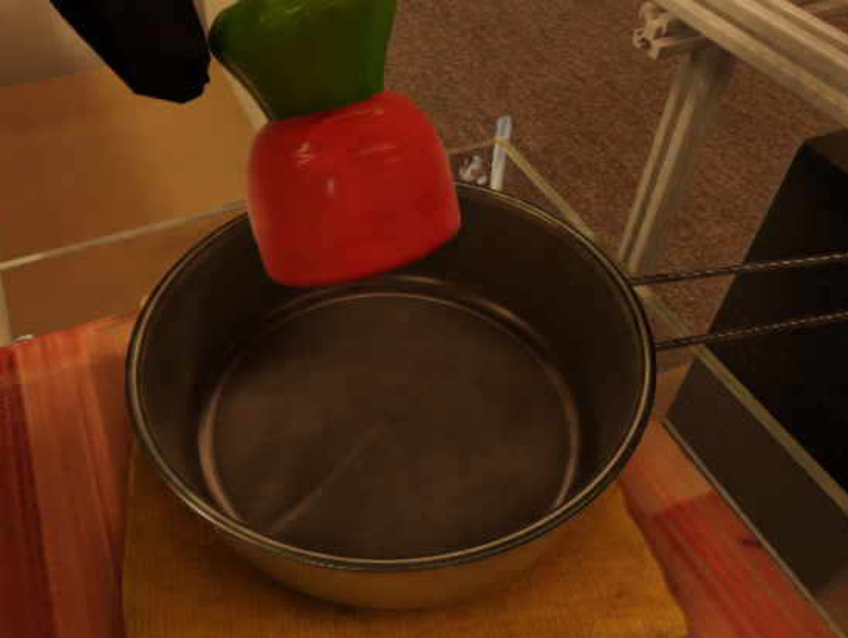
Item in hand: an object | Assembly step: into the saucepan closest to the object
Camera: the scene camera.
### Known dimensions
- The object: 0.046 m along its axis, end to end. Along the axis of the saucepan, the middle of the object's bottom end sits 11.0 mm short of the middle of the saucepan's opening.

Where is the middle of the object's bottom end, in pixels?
[361, 247]
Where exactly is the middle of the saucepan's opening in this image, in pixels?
[387, 328]
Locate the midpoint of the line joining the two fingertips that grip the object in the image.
[294, 38]
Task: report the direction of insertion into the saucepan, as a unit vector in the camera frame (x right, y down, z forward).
[0.01, 0.65, 0.76]
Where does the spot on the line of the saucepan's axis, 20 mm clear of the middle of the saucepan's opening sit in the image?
[389, 245]
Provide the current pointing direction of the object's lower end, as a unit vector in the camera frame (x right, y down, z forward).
[0.25, 0.87, 0.43]
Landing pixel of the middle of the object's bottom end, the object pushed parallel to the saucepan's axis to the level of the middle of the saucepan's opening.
[361, 291]
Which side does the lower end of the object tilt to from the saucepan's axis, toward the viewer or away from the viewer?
toward
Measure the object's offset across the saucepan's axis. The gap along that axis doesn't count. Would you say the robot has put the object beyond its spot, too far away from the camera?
Yes
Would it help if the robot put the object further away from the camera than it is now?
No
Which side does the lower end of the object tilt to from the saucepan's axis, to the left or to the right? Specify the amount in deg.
14 degrees right
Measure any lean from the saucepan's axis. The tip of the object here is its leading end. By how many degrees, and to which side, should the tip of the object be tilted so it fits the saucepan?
14° to the left
